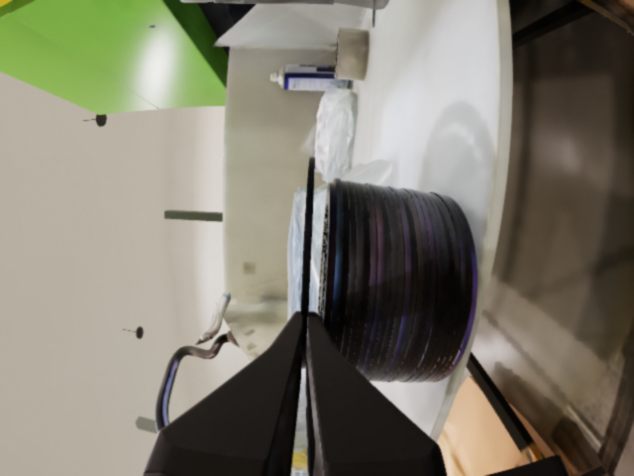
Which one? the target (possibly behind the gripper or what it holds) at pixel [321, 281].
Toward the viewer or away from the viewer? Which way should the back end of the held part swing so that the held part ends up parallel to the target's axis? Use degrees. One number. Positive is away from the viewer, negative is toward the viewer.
0

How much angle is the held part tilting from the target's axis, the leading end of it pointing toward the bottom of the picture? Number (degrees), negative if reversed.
-1

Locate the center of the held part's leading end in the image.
(310, 262)

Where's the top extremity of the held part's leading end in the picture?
(315, 163)

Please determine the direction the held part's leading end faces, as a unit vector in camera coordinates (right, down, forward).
[1.00, 0.04, 0.01]

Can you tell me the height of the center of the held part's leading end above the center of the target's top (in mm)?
6.3

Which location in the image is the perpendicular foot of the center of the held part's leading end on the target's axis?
(309, 280)

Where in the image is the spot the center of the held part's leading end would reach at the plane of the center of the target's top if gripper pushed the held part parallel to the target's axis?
(323, 263)
